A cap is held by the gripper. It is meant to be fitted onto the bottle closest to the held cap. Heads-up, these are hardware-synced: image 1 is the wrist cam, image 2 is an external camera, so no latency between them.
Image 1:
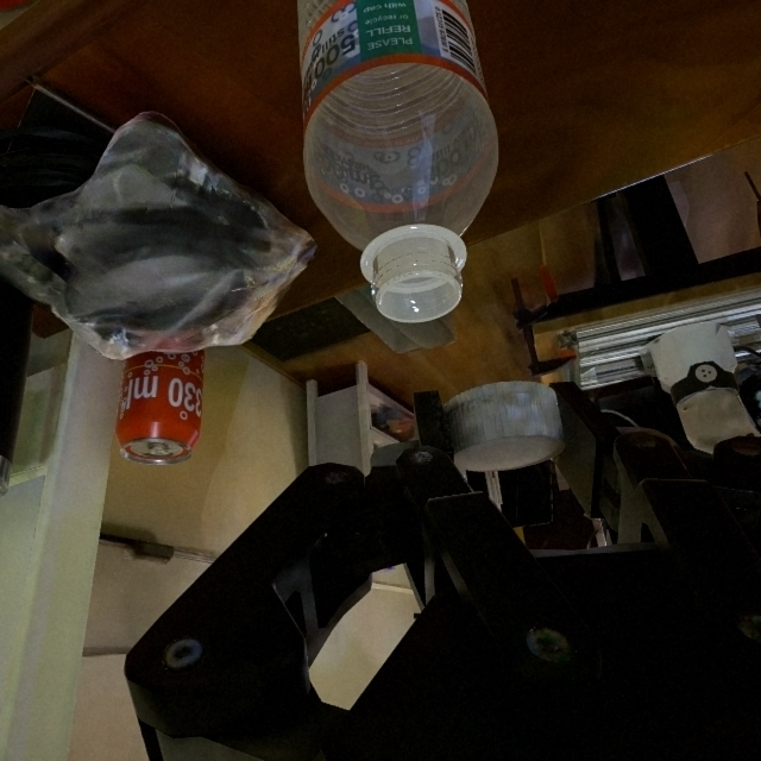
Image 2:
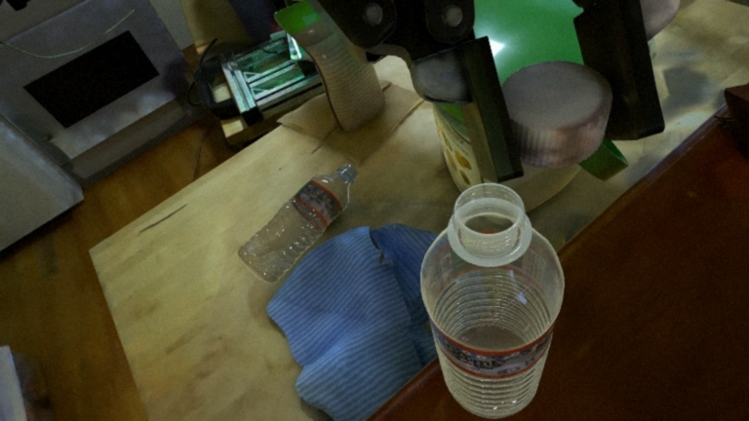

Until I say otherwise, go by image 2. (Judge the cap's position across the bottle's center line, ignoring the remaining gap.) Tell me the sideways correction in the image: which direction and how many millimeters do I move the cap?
Left, 17.1 mm

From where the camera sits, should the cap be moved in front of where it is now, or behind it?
in front

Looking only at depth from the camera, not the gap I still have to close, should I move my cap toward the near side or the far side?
Toward the near side.
